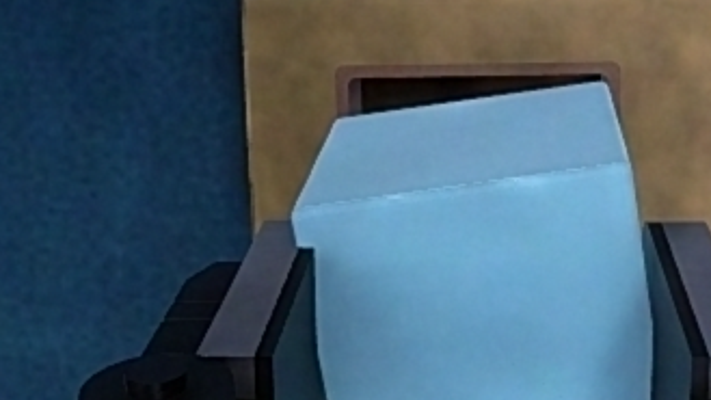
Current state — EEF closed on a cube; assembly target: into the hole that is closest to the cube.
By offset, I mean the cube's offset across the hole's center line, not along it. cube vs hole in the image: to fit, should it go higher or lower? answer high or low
low
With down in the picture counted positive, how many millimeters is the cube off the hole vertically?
-2 mm
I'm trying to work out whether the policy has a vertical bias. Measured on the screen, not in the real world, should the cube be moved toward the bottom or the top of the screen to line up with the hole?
Bottom
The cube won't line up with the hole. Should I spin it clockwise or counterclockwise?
Spin it 7° clockwise.
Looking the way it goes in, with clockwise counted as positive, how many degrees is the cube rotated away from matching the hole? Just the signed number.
-7
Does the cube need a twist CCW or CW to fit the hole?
It needs a 7° twist CW.
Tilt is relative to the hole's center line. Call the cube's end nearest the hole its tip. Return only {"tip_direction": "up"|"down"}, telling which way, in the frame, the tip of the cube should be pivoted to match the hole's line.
{"tip_direction": "down"}
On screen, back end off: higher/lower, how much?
Lower, 5°
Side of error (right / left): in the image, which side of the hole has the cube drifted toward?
Right
